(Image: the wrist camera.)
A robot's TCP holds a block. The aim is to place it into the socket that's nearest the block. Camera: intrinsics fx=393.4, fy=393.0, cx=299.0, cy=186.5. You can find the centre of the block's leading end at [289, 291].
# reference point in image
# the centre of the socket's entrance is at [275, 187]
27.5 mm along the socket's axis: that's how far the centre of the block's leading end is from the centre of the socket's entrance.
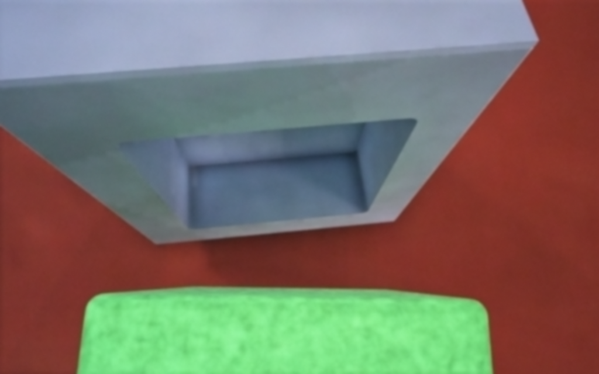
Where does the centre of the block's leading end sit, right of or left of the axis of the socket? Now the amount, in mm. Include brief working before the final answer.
Leading end at [289, 291], socket at [275, 187]
Gap along the axis ≈ 27.5 mm
Pushed straight in, it lands at [278, 171]
Its miss has a component of 3.9 px right
Scale that way ≈ 4.06 px/mm
Offset = 3.9 / 4.06 = 1.0 mm
Final answer: Right, 1.0 mm
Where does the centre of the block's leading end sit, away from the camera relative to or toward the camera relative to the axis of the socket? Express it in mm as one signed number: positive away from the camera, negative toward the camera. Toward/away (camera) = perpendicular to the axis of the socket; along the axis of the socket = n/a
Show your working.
Leading end at [289, 291], socket at [275, 187]
Gap along the axis ≈ 27.5 mm
Pushed straight in, it lands at [278, 171]
Its miss has a component of 15.3 px toward the camera
Scale that way ≈ 1.6 px/mm
Offset = 15.3 / 1.6 = 9.6 mm
Final answer: -9.6
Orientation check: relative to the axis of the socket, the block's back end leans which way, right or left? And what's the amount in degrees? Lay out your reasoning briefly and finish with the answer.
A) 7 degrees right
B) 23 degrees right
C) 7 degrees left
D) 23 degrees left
Leading end at [289, 291]
10 mm back along its center line: [288, 342]
If it were straight, that would be at [294, 342]
The difference has a component of 5.8 px left
At about 4.97 px/mm, that's 5.8 / 4.97 = 1.2 mm
Its back end leans asin(1.2 / 10) = 7° that way, so its leading end points right
Final answer: C
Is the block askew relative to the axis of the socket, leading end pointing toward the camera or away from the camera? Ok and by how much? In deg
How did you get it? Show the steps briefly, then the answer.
If it were straight, the block would be seen about 83° from end-on
It's seen about 92° from end-on
Its back end leans 92 - 83 = 9° away from the camera, so its leading end points toward the camera
Final answer: Toward, 9 degrees
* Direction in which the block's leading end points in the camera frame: [0.01, -0.97, 0.23]
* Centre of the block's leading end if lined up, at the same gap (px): [285, 297]
